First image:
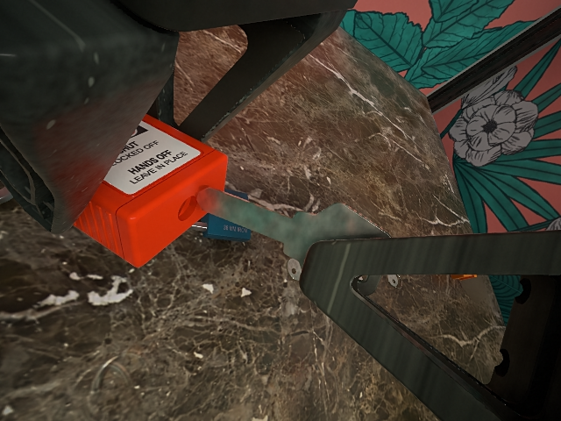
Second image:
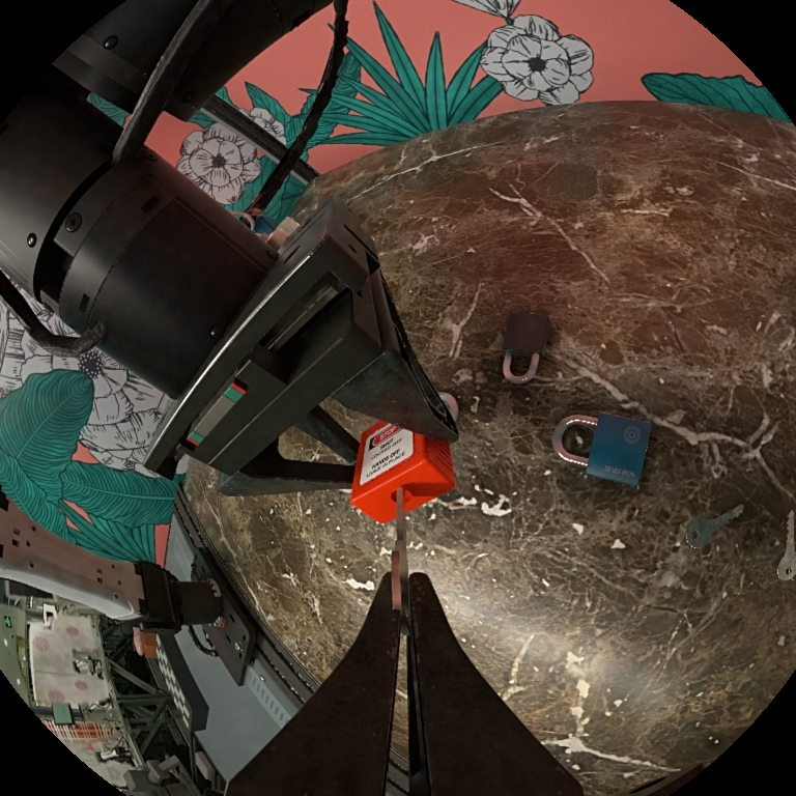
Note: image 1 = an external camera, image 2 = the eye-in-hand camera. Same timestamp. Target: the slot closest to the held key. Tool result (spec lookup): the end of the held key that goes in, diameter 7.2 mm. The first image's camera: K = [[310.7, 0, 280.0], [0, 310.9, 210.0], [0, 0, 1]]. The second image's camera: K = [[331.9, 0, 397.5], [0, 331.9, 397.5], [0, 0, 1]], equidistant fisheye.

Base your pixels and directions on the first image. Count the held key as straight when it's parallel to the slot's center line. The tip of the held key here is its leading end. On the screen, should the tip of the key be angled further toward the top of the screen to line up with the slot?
Yes
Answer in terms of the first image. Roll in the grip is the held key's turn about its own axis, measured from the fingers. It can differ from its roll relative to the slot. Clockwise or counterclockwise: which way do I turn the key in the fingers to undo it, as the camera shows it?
clockwise
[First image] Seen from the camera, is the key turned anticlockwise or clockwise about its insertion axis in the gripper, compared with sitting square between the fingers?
Anticlockwise
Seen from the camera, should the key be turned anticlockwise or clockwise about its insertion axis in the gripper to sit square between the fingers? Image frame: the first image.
Clockwise
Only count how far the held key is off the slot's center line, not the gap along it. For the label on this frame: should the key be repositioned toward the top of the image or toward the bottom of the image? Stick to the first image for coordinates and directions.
Bottom
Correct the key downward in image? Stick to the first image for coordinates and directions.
Yes
